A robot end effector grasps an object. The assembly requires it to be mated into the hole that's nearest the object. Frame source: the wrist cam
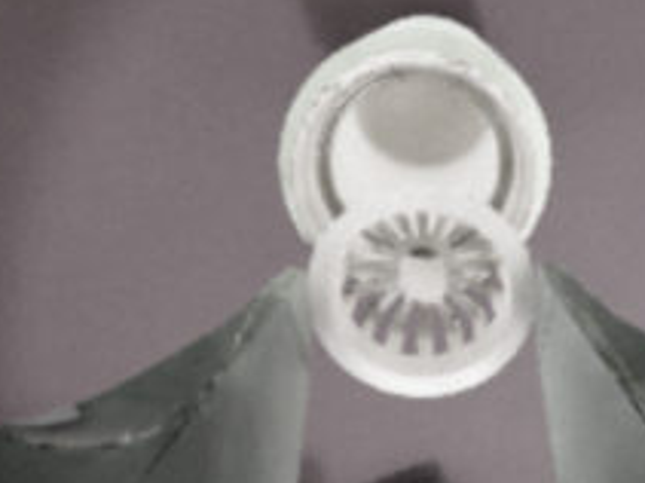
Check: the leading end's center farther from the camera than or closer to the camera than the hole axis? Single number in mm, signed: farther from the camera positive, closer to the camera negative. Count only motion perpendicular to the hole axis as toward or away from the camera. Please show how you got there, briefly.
Leading end at [423, 263], hole at [412, 182]
Gap along the axis ≈ 3.5 mm
Pushed straight in, it lands at [423, 257]
Its miss has a component of 74.1 px farther from the camera
Scale that way ≈ 4.75 px/mm
Offset = 74.1 / 4.75 = 15.6 mm
Final answer: 15.6
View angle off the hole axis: 13 degrees
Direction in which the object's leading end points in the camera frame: [-0.03, -0.31, 0.95]
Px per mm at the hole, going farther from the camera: 4.9
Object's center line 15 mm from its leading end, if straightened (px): [422, 288]
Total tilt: 4 degrees
